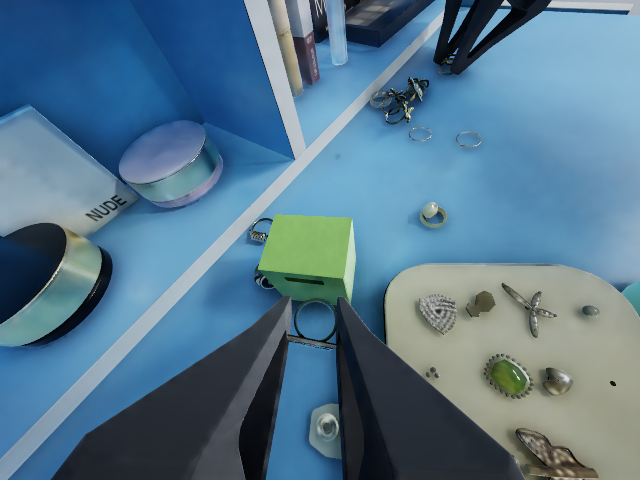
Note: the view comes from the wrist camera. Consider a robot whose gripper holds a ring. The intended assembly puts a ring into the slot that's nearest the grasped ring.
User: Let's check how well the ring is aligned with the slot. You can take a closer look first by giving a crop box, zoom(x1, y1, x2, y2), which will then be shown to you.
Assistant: zoom(240, 220, 400, 380)
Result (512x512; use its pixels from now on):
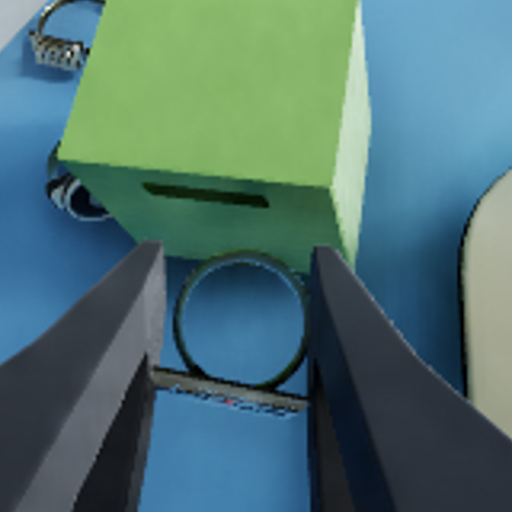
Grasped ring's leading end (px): [255, 252]
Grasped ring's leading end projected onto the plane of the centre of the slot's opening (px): [266, 193]
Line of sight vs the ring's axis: 75°

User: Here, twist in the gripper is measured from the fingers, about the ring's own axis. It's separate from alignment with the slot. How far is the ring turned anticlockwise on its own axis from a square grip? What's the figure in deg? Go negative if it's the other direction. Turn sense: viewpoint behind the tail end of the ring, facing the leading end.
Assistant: -3

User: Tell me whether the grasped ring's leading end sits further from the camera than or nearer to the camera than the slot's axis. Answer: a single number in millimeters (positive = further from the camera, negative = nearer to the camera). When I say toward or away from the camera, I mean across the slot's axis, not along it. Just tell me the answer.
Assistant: -6.4
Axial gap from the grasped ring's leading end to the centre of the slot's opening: 9.1 mm
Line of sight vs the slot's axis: 72°
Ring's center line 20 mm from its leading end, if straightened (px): [230, 397]

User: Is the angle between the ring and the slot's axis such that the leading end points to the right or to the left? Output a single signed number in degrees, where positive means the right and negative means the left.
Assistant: 0

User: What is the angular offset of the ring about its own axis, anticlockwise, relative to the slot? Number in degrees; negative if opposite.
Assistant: -14

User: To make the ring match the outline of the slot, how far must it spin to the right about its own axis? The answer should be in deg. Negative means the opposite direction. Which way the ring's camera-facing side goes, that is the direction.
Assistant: -14
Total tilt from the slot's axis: 0°
